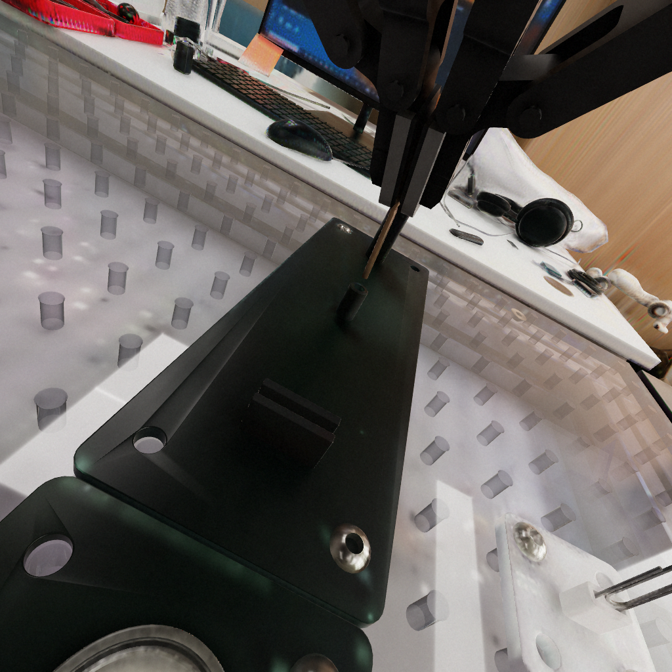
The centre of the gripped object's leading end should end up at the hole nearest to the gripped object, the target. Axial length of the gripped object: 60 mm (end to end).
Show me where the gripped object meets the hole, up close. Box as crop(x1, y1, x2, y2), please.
crop(330, 210, 430, 310)
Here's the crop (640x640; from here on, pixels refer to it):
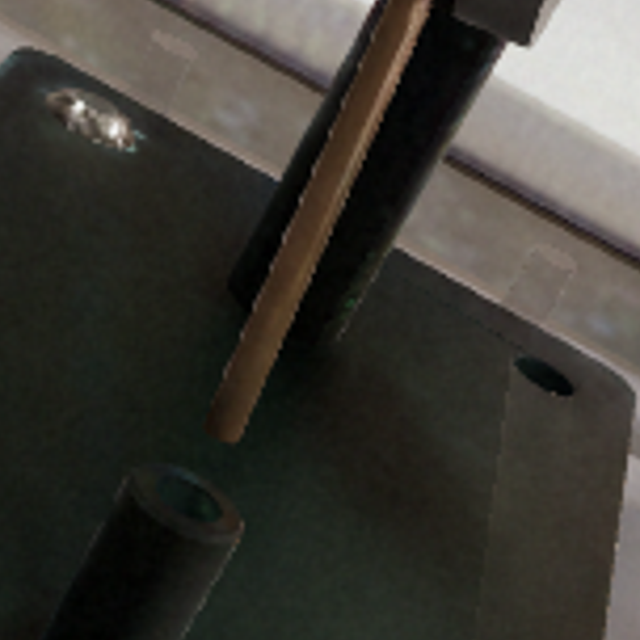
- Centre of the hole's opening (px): (188, 498)

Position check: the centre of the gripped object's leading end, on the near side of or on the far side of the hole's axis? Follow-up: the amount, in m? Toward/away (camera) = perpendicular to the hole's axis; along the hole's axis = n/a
Far side, 0.0064 m
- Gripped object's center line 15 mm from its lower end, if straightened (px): (332, 232)
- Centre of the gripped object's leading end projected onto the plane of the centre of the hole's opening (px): (206, 457)

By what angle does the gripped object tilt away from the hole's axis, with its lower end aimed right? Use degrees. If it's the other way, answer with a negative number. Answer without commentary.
5

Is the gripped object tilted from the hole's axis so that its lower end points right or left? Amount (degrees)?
Right, 5 degrees
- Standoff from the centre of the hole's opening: 0.0017 m

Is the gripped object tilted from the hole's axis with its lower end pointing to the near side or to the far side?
Near side

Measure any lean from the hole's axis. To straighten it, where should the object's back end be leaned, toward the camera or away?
It should be leaned toward the camera.
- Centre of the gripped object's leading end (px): (219, 435)
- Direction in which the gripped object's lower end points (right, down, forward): [-0.38, 0.86, 0.35]
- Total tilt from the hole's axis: 15 degrees
